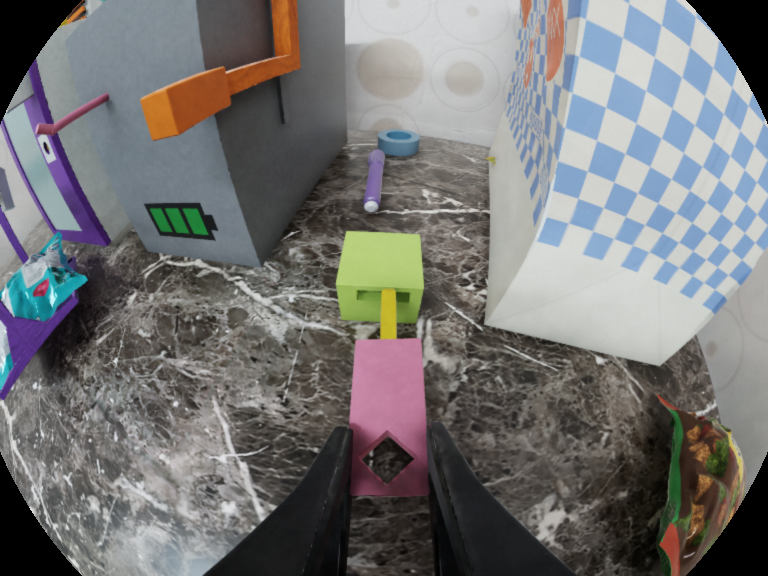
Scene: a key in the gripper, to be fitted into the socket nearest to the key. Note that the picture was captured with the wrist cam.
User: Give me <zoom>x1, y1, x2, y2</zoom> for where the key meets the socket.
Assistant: <zoom>250, 190, 600, 540</zoom>
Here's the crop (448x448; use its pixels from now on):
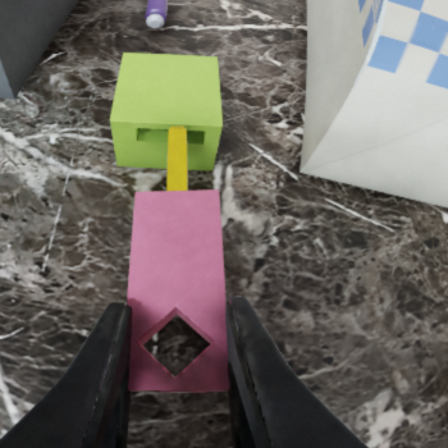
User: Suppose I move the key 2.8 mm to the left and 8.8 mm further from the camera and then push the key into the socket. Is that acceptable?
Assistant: No. Swing the key's tail end 3 deg further from the camera, pivoting on its leading end. Twist it 5 deg clockwise, as seen from its tail end. Then make that move, and guide it straight in.
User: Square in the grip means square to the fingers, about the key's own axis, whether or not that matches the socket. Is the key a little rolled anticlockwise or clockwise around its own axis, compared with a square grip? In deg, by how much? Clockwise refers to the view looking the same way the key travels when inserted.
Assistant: 2 deg anticlockwise
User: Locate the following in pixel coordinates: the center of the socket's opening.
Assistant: [170, 136]
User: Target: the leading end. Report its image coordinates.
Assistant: [177, 129]
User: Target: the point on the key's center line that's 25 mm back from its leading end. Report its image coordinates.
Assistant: [177, 182]
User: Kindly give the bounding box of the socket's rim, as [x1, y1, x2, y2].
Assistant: [135, 127, 205, 144]
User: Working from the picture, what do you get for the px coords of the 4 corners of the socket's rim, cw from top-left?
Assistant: [135, 127], [205, 131], [203, 144], [136, 141]
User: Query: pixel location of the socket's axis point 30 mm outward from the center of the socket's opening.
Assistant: [167, 199]
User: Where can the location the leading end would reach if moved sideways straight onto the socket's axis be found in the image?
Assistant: [170, 142]
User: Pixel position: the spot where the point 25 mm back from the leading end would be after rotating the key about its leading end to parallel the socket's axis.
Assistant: [175, 184]
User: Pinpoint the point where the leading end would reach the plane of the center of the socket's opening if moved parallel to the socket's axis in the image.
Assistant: [178, 123]
